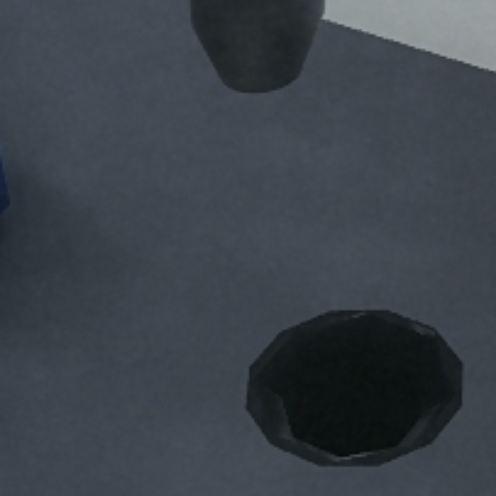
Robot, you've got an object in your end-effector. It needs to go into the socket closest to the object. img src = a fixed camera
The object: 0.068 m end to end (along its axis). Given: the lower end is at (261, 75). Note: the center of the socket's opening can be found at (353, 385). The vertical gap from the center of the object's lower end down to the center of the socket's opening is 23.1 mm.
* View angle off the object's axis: 61 degrees
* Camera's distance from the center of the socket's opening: 12.8 cm
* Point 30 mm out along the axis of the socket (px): (351, 7)
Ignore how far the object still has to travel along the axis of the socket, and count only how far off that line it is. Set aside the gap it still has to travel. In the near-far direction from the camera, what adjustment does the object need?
Move it nearer the camera.
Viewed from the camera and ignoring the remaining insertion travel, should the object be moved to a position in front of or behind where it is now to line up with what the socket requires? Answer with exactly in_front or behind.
in_front
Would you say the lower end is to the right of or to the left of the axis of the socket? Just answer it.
Left
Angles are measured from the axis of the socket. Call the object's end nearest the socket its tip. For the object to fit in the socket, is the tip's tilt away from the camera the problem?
No
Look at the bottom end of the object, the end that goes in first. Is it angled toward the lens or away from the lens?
toward
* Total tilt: 7 degrees
